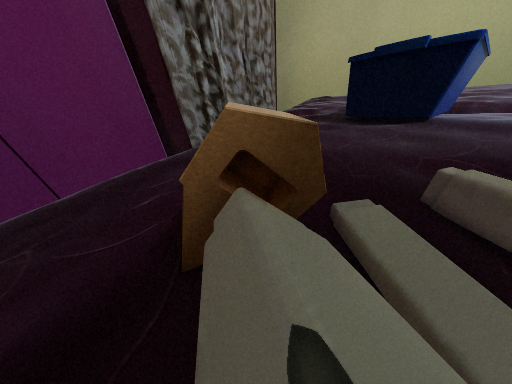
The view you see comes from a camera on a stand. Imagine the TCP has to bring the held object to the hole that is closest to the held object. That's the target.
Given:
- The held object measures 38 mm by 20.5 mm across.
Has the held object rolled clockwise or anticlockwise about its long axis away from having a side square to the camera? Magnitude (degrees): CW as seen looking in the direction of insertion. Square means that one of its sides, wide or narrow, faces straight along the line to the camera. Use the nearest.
29.6° anticlockwise

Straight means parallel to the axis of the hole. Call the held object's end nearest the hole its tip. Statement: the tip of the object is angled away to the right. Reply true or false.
false

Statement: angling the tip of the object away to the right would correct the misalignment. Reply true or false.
true

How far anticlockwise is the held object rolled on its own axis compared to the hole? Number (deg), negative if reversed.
0.2

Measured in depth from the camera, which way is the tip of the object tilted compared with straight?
Away from the camera

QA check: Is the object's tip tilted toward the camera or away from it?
The tip is tilted 6.2° away from the camera.
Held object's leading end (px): (263, 225)
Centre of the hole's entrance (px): (259, 187)
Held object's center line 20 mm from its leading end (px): (287, 271)
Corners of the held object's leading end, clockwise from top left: (239, 185), (306, 226), (281, 254), (211, 223)
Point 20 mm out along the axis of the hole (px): (266, 213)

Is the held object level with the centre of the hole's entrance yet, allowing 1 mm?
No
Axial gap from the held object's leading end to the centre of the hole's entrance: 25.4 mm
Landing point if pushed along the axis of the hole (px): (255, 189)
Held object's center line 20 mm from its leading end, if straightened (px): (276, 280)
